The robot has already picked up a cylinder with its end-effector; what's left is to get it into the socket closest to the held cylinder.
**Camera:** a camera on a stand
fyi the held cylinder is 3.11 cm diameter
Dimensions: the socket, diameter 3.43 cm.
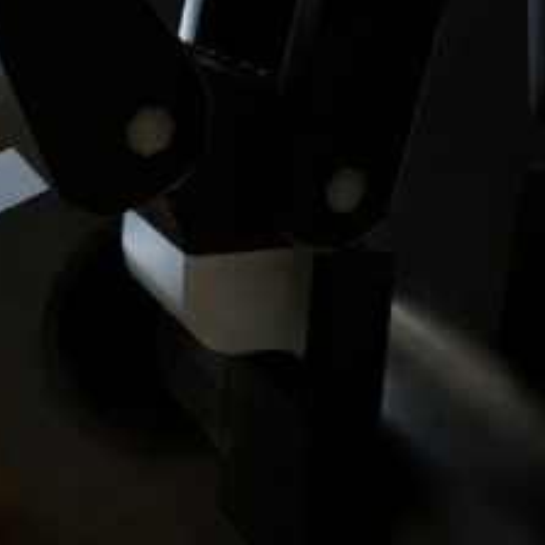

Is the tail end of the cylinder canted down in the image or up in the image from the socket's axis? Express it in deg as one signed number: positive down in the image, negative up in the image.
1
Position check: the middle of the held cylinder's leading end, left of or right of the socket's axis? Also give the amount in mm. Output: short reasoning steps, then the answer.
Leading end at [263, 322], socket at [178, 330]
Gap along the axis ≈ 7.5 mm
Pushed straight in, it lands at [247, 302]
Its miss has a component of 68.1 px right
Scale that way ≈ 6.93 px/mm
Offset = 68.1 / 6.93 = 9.8 mm
Answer: 9.8 mm right
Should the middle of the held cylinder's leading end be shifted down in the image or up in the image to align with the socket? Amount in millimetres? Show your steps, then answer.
Leading end at [263, 322], socket at [178, 330]
Gap along the axis ≈ 7.5 mm
Pushed straight in, it lands at [247, 302]
Its miss has a component of 23.8 px up in the image
Scale that way ≈ 6.63 px/mm
Offset = 23.8 / 6.63 = 3.6 mm
Answer: 3.6 mm down
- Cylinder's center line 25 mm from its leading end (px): [357, 405]
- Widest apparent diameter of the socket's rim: 245 px
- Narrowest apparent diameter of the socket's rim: 219 px
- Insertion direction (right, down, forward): [-0.18, -0.29, 0.94]
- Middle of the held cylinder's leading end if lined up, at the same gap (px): [191, 352]
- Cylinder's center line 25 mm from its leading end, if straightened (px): [327, 404]
